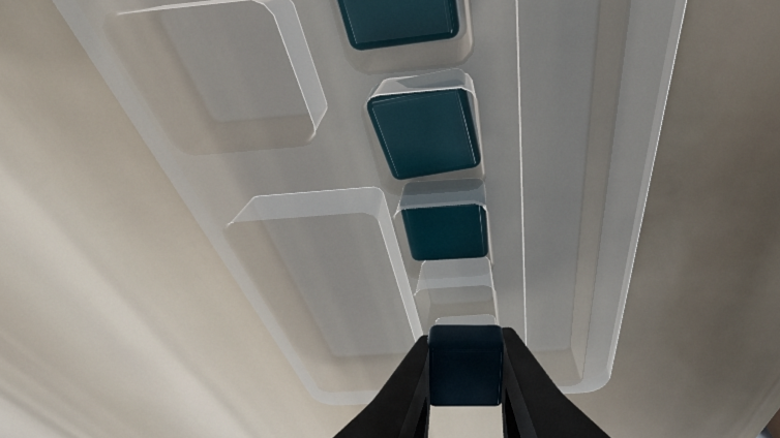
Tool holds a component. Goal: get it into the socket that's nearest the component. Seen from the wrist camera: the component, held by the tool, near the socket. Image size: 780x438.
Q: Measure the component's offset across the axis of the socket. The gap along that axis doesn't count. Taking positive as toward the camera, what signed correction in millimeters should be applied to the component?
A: +8.9 mm
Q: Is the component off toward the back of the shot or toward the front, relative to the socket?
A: Toward the back
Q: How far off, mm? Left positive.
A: -2.3 mm
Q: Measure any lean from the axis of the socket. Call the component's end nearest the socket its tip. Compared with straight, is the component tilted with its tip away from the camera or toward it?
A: It's tilted with its tip away from the camera.
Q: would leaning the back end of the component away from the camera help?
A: yes
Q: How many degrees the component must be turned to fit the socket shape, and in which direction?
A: 6.8° counterclockwise
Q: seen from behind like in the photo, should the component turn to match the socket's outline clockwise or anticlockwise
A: anticlockwise
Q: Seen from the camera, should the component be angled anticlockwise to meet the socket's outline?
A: Yes
